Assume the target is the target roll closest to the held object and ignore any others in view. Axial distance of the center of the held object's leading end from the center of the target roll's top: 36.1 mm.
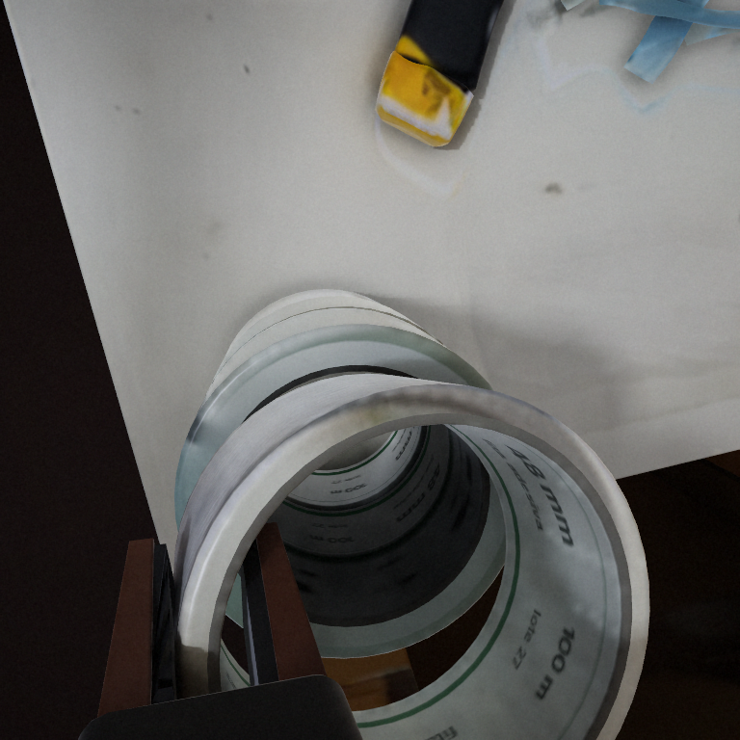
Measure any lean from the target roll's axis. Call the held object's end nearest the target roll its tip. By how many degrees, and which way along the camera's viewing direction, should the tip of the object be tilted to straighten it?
6° toward the camera
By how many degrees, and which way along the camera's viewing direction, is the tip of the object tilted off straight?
6° away from the camera
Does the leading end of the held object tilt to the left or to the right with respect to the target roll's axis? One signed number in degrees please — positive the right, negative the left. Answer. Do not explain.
-11
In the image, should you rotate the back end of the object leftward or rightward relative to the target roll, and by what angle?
Leftward, 11°
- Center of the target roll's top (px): (355, 500)
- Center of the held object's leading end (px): (364, 557)
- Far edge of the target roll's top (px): (396, 653)
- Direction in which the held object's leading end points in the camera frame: [-0.28, -0.04, 0.96]
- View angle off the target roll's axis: 23 deg
